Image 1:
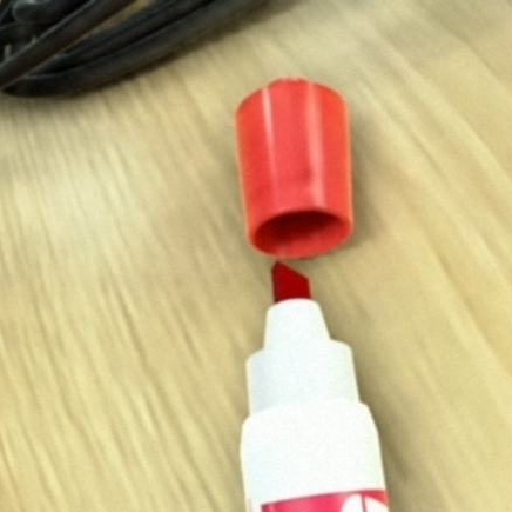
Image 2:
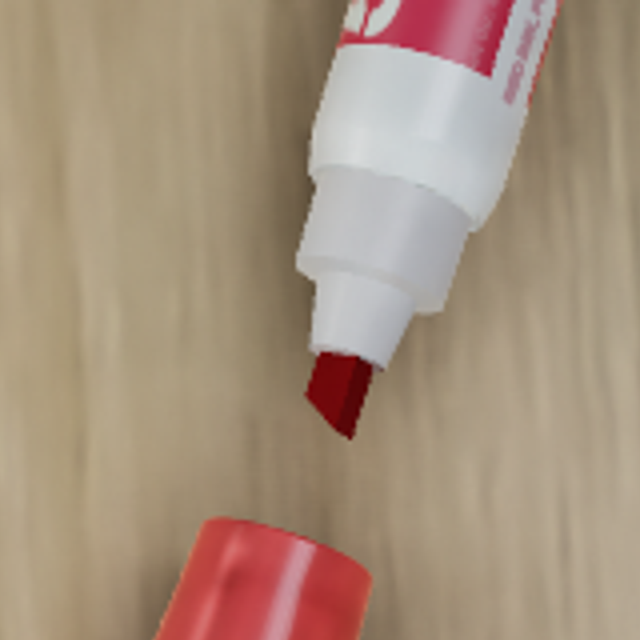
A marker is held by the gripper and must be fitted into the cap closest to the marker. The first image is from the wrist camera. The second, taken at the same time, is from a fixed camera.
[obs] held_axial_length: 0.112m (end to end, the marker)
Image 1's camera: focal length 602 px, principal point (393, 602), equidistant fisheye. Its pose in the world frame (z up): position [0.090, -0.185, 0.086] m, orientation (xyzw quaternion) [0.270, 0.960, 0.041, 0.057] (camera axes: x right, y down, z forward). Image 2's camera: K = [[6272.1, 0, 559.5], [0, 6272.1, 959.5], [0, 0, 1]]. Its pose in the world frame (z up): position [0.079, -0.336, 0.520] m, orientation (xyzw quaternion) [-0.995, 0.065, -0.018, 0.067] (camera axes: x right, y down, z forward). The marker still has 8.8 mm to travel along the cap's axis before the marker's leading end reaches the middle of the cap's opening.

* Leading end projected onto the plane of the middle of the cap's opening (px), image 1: (278, 209)
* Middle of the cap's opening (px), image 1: (299, 234)
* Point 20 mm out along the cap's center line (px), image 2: (363, 325)
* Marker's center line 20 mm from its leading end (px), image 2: (401, 206)
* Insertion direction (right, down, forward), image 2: [-0.30, 0.94, -0.13]

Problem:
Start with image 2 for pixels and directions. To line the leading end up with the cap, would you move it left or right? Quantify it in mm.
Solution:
0.3 mm left
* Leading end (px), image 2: (331, 434)
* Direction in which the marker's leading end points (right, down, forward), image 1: [-0.13, -0.99, -0.10]

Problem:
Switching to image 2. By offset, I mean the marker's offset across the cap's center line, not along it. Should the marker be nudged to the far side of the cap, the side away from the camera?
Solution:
Yes

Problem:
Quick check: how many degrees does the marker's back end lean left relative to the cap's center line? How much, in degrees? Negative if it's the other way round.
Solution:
1

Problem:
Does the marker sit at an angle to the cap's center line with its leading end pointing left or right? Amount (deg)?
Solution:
1° right
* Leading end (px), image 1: (282, 265)
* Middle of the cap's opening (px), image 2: (289, 550)
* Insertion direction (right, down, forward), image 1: [-0.11, -0.99, -0.10]
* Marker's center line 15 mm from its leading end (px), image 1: (294, 373)
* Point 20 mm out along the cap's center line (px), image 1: (310, 361)
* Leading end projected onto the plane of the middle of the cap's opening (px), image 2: (298, 534)

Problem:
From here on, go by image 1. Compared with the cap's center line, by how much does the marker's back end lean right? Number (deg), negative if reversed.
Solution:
1
